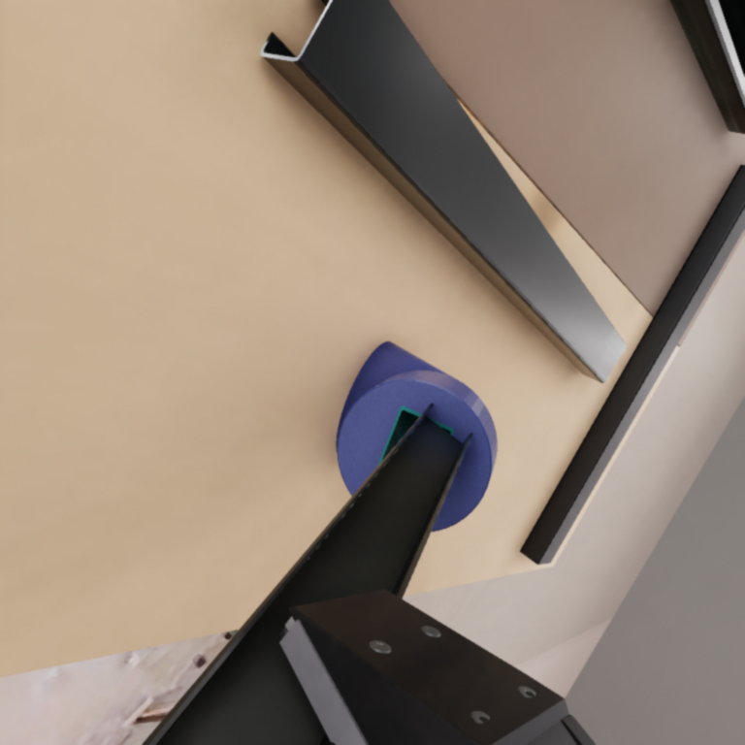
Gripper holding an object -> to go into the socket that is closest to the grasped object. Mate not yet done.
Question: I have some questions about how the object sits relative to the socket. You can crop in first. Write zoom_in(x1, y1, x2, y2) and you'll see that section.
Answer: zoom_in(280, 310, 550, 580)
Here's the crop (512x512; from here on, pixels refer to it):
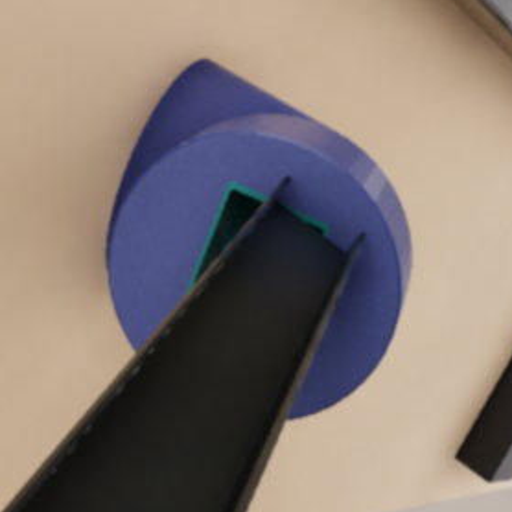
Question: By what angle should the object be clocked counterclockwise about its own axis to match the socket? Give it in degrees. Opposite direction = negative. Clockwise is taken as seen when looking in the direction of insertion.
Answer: 14
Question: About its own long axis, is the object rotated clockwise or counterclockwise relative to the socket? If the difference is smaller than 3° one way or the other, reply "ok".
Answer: Clockwise
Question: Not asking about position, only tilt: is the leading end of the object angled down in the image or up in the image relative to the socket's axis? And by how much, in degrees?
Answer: 0°
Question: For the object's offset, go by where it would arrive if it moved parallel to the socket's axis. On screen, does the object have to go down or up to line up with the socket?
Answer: Down
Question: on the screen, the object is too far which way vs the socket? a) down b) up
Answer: b
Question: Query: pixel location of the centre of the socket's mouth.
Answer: [248, 279]
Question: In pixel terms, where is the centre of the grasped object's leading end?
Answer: [281, 263]
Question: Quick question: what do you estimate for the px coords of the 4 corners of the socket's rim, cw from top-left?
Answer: [231, 187], [324, 230], [264, 370], [176, 327]
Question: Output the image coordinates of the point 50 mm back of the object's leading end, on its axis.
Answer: [235, 336]
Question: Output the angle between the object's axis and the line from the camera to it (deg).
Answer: 20°
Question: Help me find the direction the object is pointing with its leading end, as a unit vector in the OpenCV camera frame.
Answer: [0.28, -0.17, 0.95]
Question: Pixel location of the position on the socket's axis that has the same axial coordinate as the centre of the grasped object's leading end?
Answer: [247, 280]
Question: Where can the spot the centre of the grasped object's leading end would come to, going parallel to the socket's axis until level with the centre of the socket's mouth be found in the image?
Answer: [281, 263]
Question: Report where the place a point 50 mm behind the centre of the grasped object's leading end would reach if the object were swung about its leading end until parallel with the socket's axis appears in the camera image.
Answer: [231, 333]
